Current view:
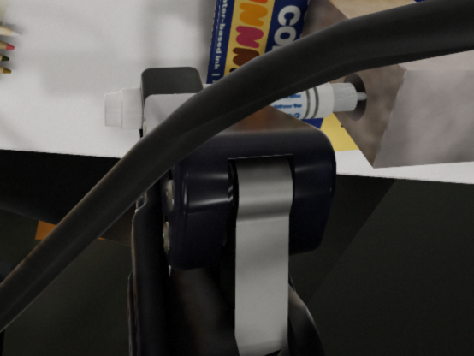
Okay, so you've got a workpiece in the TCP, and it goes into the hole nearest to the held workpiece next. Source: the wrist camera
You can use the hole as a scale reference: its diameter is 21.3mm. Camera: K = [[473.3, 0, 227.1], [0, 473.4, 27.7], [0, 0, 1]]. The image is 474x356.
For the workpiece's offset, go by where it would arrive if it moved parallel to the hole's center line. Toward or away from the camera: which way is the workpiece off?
Toward the camera
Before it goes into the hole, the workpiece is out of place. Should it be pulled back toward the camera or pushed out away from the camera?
Pushed out
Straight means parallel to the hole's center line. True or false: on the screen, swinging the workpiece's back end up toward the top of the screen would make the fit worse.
False
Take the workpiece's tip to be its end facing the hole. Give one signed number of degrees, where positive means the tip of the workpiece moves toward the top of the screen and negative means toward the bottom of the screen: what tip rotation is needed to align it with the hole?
-2
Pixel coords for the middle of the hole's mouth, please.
(353, 96)
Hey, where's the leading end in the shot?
(366, 95)
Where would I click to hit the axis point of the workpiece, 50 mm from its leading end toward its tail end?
(255, 101)
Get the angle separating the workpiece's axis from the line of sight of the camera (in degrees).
58°
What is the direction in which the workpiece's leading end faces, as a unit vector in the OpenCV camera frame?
[0.96, -0.01, 0.28]
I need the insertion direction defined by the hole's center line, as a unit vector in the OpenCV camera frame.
[0.96, 0.02, 0.27]
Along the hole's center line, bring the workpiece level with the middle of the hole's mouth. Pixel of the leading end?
(369, 95)
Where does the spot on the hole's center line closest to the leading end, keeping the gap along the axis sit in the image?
(350, 96)
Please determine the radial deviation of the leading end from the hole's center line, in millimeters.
13 mm
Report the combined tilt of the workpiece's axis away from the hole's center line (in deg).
2°
